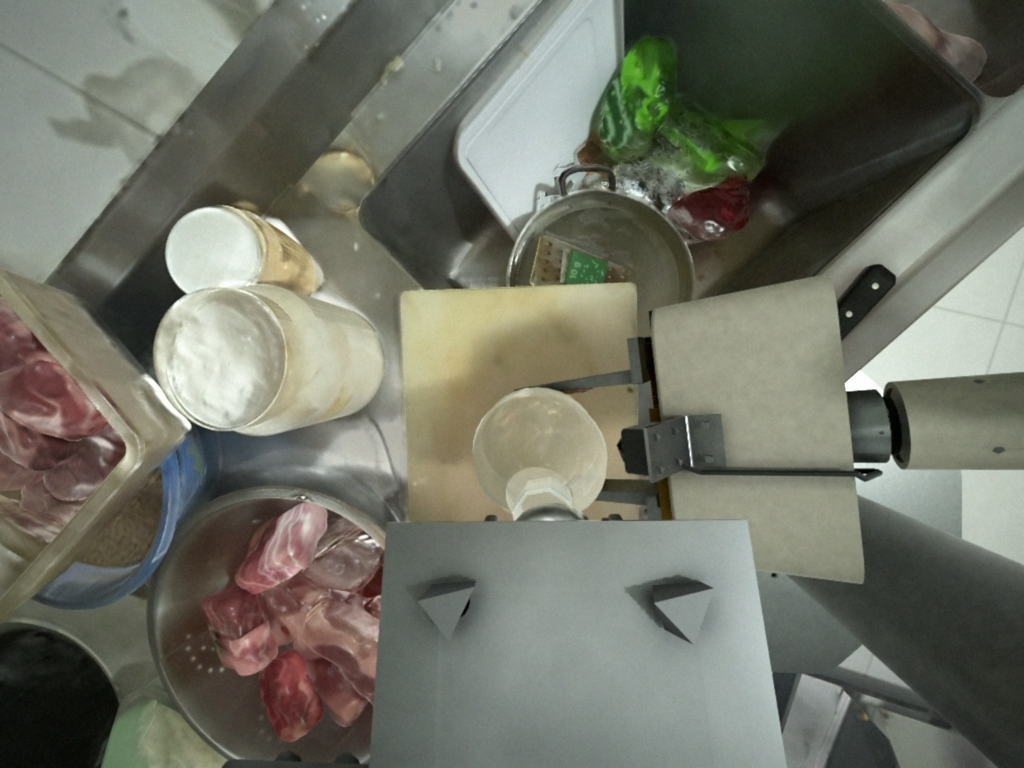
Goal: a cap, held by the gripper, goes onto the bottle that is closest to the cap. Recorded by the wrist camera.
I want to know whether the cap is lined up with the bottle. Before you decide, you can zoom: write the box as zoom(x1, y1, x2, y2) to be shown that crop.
zoom(470, 470, 630, 630)
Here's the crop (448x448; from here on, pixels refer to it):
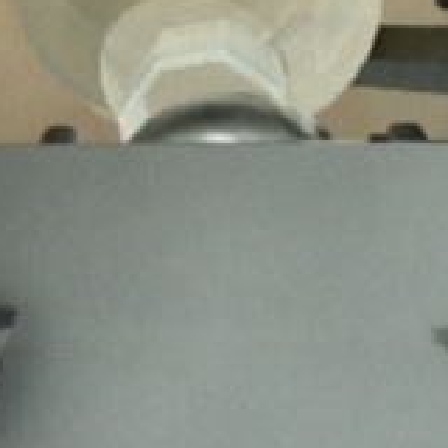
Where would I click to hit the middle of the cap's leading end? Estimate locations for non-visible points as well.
[233, 210]
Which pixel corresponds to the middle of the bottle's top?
[206, 137]
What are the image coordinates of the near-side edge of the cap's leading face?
[242, 91]
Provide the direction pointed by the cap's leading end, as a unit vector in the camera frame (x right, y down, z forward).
[0.08, -0.20, 0.98]
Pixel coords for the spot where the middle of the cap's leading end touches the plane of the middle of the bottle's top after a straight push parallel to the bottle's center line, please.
[235, 136]
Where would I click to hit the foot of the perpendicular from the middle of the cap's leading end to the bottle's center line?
[199, 211]
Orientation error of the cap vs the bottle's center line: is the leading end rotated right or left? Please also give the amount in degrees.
left, 2°
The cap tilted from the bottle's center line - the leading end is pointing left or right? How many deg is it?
left, 2°
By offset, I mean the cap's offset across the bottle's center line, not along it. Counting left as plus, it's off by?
-4 mm
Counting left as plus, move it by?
4 mm
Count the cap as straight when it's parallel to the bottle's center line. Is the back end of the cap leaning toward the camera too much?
No
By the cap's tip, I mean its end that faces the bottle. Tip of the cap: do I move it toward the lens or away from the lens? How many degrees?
Away from the lens, 9°
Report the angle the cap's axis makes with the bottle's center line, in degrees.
9°
